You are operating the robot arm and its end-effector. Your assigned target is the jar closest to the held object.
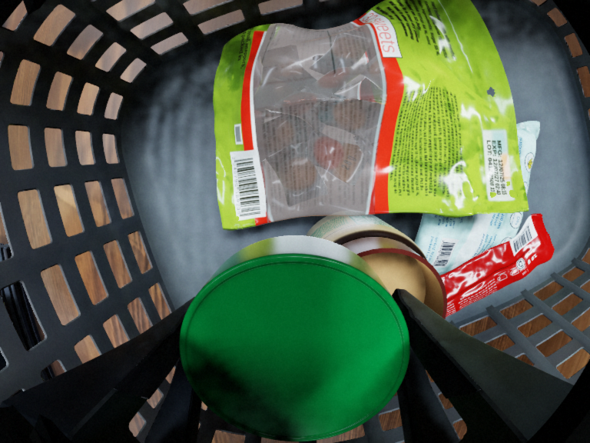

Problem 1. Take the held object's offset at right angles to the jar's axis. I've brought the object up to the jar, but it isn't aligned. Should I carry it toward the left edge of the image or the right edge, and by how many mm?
The right edge, 30 mm

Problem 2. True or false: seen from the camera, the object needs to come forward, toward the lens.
False

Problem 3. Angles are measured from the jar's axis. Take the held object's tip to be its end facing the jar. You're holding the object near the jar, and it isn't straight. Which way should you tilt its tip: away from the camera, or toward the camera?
toward

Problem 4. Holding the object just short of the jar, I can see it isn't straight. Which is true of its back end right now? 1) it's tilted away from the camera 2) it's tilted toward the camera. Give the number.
2
